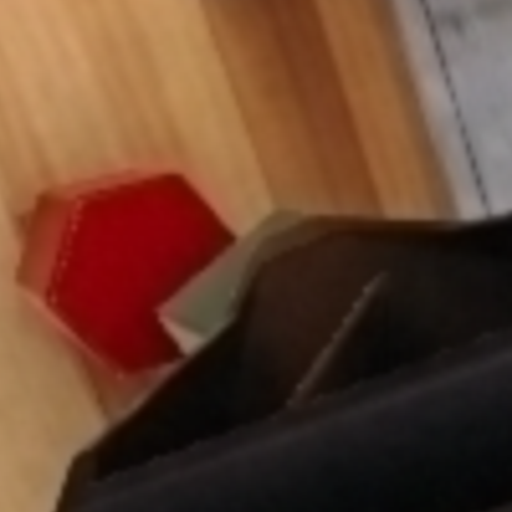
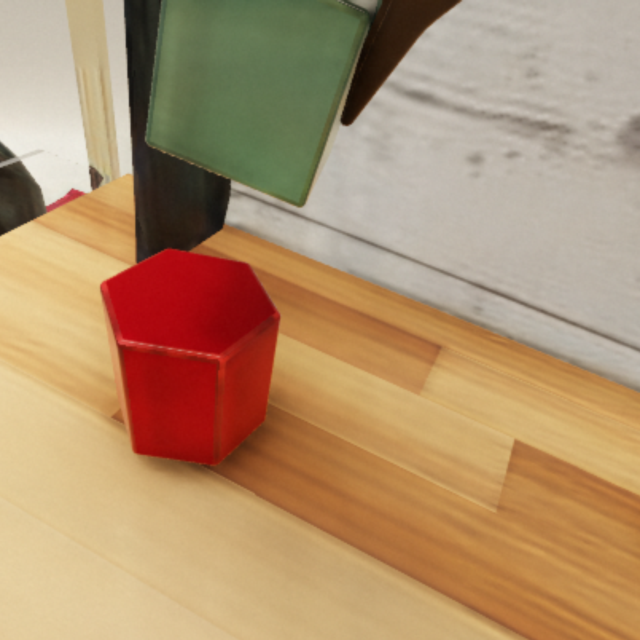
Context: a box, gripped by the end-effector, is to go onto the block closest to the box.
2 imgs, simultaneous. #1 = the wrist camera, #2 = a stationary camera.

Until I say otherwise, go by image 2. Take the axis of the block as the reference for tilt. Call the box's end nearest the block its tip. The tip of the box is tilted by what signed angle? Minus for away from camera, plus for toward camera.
+2°
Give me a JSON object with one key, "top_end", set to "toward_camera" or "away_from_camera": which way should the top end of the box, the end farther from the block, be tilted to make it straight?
{"top_end": "toward_camera"}
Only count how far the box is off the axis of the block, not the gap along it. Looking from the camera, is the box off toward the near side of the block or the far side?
Far side
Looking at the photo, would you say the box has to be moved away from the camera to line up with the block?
No
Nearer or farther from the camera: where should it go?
nearer
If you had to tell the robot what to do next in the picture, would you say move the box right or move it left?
I'd say move it left.
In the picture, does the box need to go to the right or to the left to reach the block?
It needs to go to the left.
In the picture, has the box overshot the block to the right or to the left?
It has overshot to the right.
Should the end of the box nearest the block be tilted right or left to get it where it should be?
right
